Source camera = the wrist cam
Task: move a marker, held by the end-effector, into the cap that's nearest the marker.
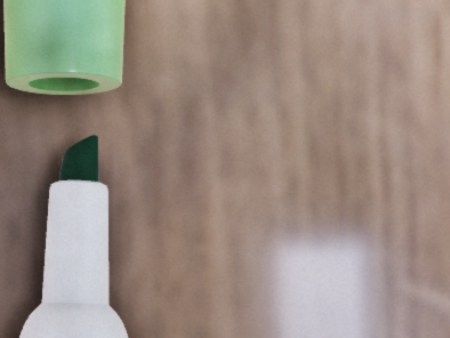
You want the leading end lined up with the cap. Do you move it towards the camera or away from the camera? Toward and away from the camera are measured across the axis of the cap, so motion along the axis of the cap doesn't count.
Towards
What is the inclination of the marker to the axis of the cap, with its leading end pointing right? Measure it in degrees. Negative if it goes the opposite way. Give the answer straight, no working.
1
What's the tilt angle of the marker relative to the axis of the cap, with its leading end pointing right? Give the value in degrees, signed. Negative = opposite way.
1
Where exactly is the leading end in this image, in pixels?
(86, 135)
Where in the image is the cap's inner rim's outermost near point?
(63, 77)
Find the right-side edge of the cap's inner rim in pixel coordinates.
(99, 84)
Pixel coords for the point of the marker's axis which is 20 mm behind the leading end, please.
(82, 282)
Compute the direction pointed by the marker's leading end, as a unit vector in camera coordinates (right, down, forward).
[0.03, -1.00, -0.02]
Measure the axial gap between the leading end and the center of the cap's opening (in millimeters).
6.6 mm
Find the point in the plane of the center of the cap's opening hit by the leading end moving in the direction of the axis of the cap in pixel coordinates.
(87, 86)
